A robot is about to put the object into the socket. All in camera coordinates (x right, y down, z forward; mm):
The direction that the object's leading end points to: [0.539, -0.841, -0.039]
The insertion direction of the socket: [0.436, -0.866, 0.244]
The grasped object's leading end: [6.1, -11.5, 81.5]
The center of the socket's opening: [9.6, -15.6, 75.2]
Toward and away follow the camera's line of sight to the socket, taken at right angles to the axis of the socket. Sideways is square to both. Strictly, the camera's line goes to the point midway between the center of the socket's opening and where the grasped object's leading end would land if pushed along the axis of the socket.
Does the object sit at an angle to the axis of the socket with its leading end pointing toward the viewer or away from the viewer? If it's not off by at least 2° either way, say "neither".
Toward
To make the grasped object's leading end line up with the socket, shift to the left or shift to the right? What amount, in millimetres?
1 mm right
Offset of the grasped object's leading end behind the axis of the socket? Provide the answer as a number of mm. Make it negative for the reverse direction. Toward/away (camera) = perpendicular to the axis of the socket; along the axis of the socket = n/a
7
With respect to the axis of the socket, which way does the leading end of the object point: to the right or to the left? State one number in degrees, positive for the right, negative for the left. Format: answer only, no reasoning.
6
